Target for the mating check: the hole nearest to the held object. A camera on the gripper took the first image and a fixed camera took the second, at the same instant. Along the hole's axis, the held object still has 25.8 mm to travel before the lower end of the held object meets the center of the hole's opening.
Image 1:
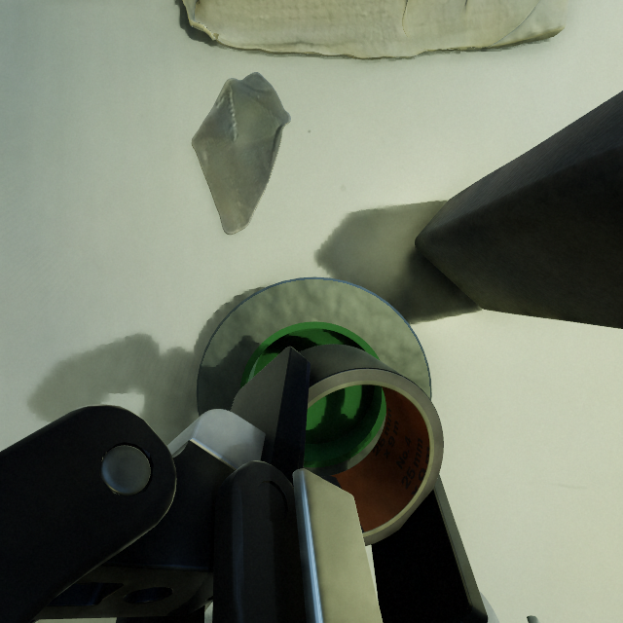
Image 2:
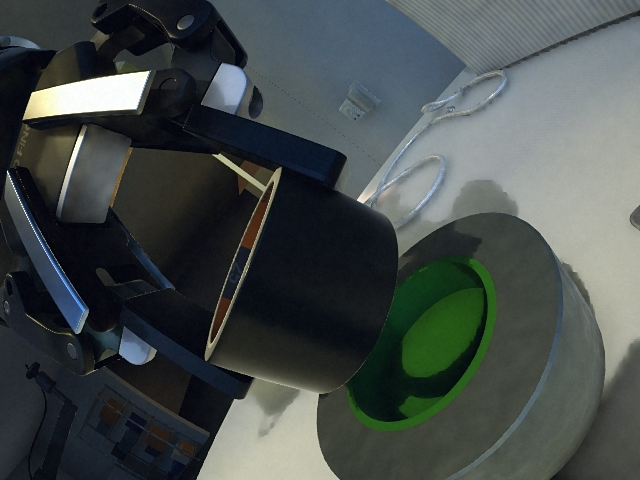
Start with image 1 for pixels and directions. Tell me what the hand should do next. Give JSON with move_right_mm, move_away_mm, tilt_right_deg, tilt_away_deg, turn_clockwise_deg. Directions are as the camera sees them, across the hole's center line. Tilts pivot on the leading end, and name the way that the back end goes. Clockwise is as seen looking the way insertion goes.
{"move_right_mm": -4.1, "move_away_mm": 0.8, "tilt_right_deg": -13, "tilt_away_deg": -5, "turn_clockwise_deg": 0}
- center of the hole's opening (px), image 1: (314, 395)
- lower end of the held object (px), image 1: (328, 417)
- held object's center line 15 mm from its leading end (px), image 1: (344, 441)
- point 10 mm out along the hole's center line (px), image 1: (314, 404)
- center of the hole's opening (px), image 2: (411, 336)
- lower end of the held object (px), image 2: (338, 299)
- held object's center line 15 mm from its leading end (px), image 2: (281, 278)
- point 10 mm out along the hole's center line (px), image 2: (386, 319)
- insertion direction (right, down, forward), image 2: [0.79, 0.59, 0.19]
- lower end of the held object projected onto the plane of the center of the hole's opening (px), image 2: (411, 348)
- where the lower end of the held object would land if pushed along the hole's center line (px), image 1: (325, 392)
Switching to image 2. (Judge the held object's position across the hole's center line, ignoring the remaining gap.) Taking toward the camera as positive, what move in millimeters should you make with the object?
-3.2 mm
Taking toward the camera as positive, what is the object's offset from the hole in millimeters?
3.2 mm
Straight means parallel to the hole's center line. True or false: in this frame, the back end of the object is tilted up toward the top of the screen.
False
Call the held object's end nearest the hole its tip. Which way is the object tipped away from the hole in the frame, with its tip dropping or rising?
rising
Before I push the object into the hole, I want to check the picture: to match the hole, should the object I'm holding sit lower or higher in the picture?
higher
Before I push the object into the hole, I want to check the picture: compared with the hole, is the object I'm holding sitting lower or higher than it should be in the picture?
lower
